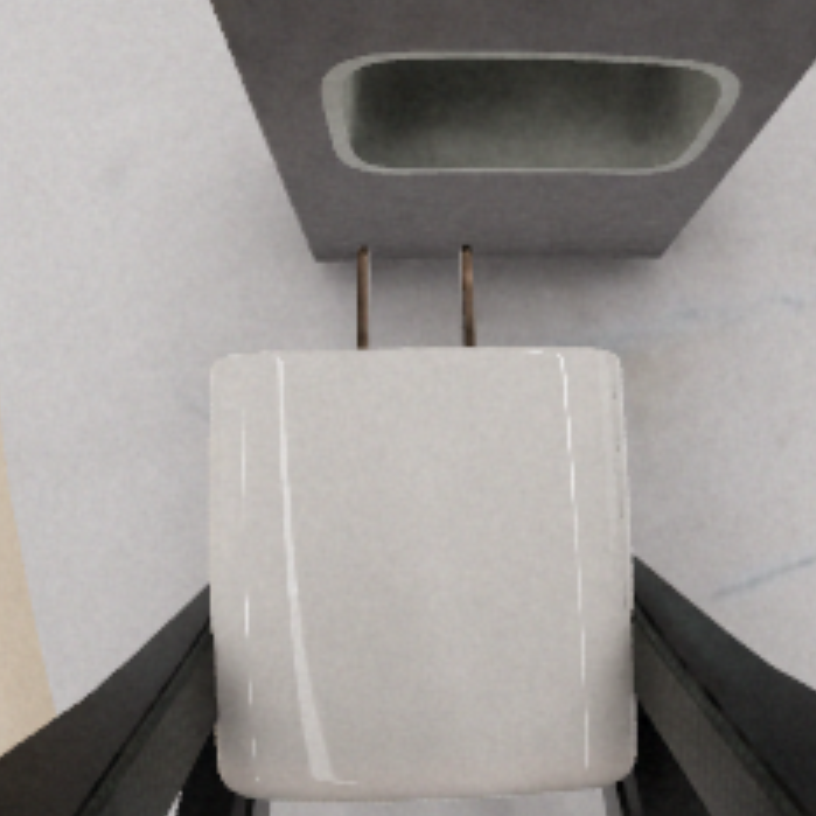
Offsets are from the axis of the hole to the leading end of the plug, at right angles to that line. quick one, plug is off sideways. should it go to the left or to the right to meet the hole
to the right
